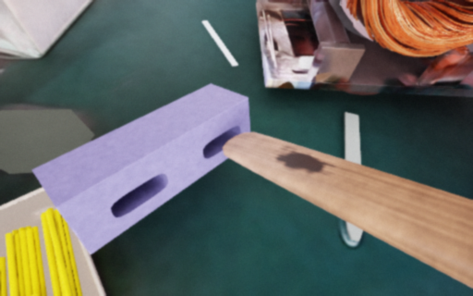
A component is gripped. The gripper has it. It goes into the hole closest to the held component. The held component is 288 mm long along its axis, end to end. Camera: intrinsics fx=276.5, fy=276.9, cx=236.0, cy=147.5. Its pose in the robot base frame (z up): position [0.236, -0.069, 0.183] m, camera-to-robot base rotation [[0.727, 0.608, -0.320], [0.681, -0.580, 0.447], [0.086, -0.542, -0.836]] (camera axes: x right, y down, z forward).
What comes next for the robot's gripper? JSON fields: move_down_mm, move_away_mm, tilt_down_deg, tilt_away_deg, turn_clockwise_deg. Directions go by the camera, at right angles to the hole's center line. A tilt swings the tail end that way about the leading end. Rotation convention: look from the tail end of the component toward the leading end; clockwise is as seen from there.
{"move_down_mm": 3.0, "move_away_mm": 3.0, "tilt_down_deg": 3, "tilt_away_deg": 4, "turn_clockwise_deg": 0}

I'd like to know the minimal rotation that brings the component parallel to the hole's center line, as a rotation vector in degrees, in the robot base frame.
[0, 5, -1]

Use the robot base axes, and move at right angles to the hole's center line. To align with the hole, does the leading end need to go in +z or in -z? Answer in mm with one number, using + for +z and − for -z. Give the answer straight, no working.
-3.9

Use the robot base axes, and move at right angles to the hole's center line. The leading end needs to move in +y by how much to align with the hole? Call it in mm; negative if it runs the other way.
-0.8

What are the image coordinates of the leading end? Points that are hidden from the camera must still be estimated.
(231, 139)

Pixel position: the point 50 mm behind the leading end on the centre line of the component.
(319, 176)

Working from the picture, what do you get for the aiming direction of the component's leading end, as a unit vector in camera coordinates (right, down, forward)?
[-0.70, -0.30, 0.65]

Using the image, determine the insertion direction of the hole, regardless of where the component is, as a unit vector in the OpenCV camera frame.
[-0.71, -0.38, 0.59]

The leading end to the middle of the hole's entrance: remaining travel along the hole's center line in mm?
6.9 mm

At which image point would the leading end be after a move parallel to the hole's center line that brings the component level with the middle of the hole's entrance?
(222, 135)

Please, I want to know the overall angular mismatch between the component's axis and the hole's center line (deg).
5°
